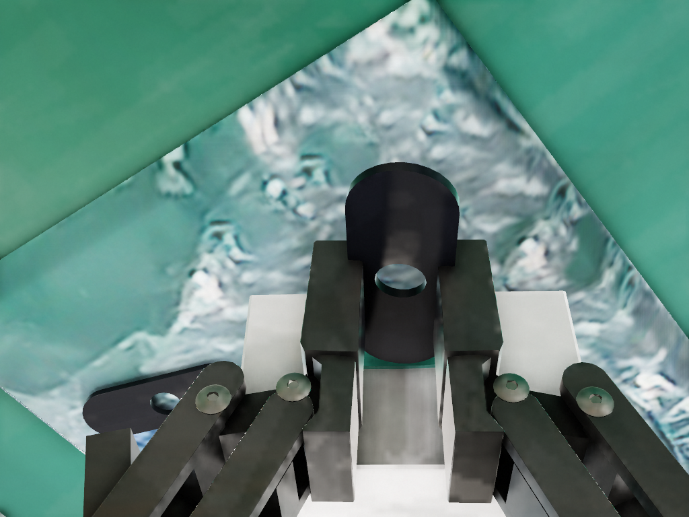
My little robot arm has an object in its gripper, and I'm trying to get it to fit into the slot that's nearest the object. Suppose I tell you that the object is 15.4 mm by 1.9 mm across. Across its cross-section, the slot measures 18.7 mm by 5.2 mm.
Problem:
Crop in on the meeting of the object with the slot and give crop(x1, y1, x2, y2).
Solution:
crop(270, 130, 590, 450)
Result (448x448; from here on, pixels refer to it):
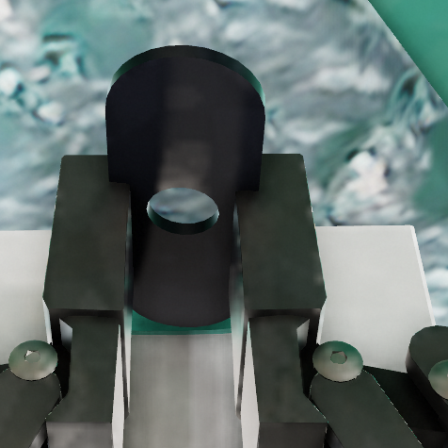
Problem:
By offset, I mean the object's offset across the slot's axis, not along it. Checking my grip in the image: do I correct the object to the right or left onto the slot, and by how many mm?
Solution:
Left, 0.8 mm
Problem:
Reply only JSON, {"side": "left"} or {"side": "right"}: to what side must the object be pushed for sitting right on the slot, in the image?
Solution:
{"side": "left"}
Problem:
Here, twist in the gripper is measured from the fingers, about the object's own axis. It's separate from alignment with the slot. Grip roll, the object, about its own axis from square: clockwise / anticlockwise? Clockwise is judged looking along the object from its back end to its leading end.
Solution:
Clockwise
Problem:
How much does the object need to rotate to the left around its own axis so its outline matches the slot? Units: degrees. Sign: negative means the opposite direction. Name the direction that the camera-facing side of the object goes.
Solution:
-6
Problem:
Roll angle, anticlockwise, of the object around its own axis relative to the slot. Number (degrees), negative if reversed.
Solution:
-6
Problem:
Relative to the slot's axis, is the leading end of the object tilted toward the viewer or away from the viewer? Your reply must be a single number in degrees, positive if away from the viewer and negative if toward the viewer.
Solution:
0
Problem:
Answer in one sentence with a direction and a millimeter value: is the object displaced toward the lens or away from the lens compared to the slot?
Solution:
It is displaced 1.9 mm toward the lens.
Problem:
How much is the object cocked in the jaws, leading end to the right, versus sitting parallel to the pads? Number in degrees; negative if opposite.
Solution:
0
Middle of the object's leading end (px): (181, 321)
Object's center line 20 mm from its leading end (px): (183, 211)
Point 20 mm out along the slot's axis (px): (176, 203)
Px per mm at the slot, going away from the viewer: 6.8
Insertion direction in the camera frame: [0.04, 0.68, 0.74]
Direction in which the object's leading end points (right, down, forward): [0.04, 0.67, 0.74]
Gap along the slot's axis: 1.0 mm
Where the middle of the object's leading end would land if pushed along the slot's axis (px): (181, 326)
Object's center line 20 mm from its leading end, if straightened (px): (183, 210)
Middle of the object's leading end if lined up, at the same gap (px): (174, 308)
